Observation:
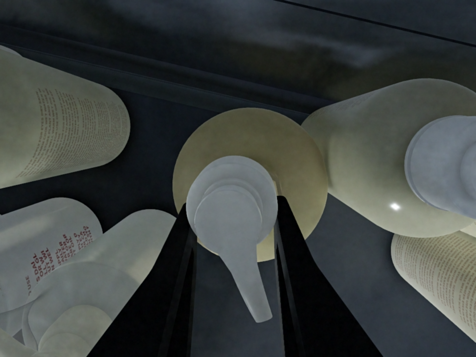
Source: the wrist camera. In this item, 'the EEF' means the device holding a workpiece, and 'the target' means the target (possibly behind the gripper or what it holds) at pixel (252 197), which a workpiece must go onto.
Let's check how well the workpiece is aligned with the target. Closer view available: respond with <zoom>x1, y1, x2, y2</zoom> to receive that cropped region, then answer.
<zoom>160, 90, 320, 250</zoom>
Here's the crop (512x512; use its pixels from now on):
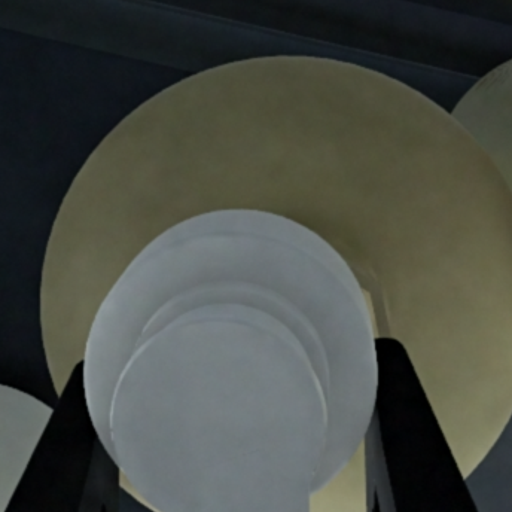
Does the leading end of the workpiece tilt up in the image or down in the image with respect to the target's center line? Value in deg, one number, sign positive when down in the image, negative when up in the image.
-2
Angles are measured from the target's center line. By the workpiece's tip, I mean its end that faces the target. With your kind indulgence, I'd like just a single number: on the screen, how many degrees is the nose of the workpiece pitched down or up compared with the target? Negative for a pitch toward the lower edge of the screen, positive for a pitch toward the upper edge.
+2°
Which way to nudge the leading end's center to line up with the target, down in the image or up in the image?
Down
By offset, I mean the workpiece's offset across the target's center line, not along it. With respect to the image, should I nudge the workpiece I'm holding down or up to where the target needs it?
down
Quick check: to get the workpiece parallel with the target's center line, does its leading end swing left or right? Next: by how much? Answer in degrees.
Left, 2°
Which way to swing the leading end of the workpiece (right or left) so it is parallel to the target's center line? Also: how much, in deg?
Left, 2°
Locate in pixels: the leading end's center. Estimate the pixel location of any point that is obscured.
(239, 341)
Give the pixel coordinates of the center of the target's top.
(295, 343)
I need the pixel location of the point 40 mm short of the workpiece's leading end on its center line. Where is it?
(217, 427)
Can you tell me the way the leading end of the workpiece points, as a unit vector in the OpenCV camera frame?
[0.04, -0.14, 0.99]
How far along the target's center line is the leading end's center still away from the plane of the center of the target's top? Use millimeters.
Unclear from nearly end-on: about 3 to 21 mm. A side view would help.
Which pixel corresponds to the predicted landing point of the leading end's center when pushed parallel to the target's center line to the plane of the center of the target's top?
(240, 329)
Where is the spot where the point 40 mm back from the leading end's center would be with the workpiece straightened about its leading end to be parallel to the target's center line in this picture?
(231, 410)
